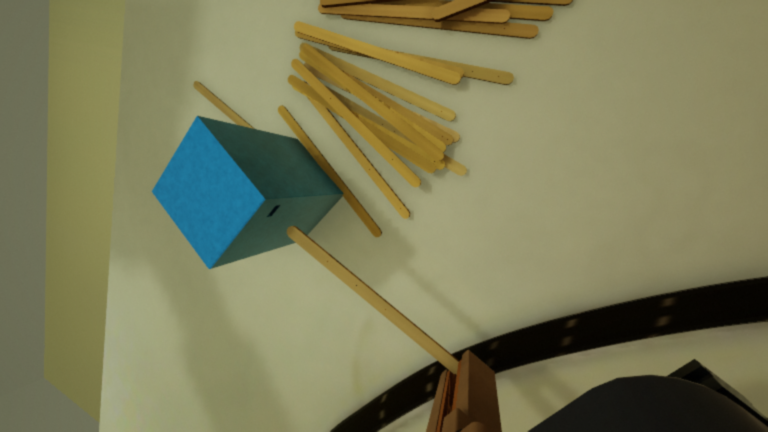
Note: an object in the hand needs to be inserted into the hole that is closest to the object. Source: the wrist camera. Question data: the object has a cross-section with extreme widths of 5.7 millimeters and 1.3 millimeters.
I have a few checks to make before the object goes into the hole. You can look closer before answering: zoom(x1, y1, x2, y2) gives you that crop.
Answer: zoom(230, 180, 340, 290)
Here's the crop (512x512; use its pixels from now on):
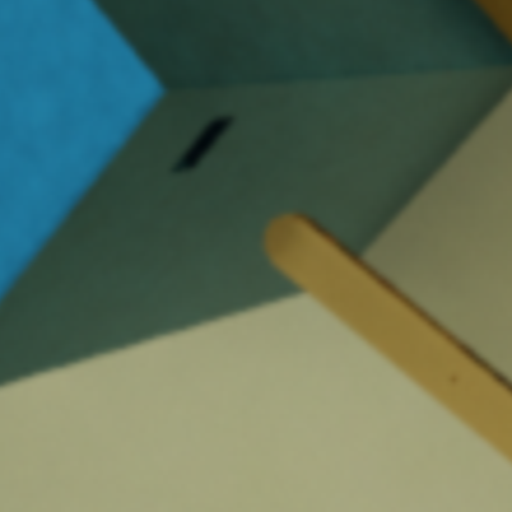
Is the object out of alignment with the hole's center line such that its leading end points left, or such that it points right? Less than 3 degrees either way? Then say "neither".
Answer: Left
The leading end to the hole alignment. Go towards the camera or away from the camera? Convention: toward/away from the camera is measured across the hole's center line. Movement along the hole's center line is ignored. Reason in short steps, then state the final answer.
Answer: Leading end at x=271, y=224, hole at x=202, y=144
Gap along the axis ≈ 9.2 mm
Pushed straight in, it lands at x=215, y=155
Its miss has a component of 16.8 px away from the camera
Scale that way ≈ 4.06 px/mm
Offset = 16.8 / 4.06 = 4.1 mm
So: Towards
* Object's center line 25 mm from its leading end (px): x=466, y=385
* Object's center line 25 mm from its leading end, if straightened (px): x=430, y=419
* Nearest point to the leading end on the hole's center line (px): x=260, y=215
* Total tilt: 10 degrees
